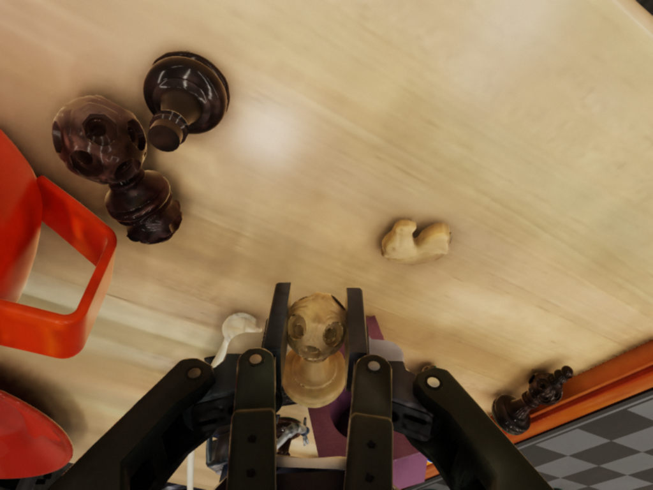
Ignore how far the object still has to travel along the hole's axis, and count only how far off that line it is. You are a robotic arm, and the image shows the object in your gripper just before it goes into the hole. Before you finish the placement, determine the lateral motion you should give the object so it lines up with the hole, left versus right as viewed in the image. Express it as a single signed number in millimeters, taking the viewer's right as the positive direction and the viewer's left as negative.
+21 mm
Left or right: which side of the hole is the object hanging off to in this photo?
left
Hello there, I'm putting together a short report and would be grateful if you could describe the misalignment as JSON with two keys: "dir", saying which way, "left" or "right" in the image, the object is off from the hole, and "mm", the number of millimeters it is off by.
{"dir": "left", "mm": 21}
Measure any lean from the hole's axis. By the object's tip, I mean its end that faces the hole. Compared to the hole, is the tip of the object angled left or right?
Left.
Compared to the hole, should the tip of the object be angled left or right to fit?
Right.
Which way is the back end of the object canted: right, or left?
It's canted right.
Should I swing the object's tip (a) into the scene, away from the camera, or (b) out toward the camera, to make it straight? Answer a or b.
b
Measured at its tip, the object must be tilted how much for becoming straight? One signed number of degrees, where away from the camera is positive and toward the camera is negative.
-3°
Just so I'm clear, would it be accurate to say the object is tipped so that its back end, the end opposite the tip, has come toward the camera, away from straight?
Yes
